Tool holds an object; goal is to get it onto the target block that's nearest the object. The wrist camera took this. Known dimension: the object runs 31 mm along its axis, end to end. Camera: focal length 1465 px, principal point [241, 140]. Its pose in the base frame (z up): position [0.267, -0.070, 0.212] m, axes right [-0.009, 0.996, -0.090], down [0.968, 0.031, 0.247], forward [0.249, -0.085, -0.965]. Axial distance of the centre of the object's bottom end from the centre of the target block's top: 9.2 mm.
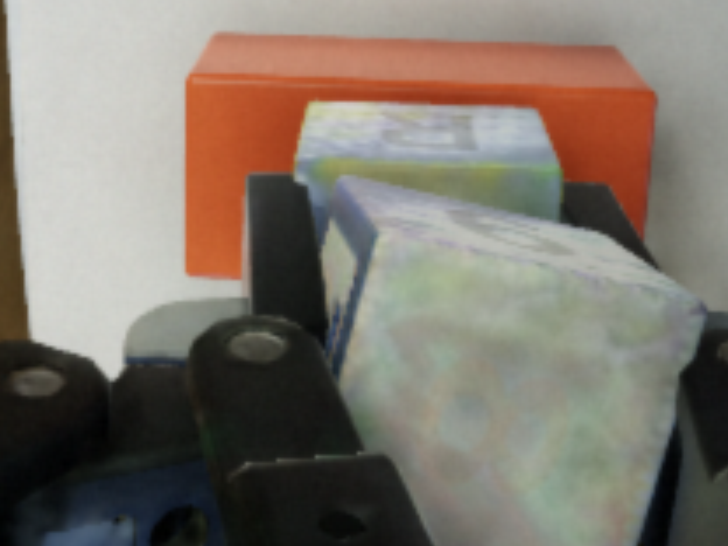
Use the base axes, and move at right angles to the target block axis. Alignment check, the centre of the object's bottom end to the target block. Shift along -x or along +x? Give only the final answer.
-x
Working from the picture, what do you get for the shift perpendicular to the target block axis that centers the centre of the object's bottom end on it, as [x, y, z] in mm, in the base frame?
[-1.7, -1.2, 0.0]
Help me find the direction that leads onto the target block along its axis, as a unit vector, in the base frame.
[0.00, 0.00, -1.00]
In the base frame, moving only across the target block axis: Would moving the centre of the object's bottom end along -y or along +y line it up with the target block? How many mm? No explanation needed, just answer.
1.2 mm -y
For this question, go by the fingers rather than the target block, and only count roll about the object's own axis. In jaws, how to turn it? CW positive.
-12.5°
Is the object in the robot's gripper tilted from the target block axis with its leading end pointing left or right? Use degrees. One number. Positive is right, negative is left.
-8.3
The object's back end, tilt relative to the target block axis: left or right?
right
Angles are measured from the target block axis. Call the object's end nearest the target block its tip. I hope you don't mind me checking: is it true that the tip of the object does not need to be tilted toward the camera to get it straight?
No
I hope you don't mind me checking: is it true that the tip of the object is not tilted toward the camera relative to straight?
Yes
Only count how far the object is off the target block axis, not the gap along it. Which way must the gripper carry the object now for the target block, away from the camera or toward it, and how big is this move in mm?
Toward the camera, 1.8 mm.
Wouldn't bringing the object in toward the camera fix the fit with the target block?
Yes
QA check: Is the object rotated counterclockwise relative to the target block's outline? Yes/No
No
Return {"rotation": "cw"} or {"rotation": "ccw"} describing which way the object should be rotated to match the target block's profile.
{"rotation": "ccw"}
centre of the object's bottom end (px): [436, 335]
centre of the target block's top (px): [423, 290]
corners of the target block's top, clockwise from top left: [292, 158], [566, 167], [549, 417], [288, 405]
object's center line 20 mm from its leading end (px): [474, 395]
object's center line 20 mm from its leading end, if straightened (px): [444, 416]
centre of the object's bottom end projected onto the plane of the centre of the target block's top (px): [433, 304]
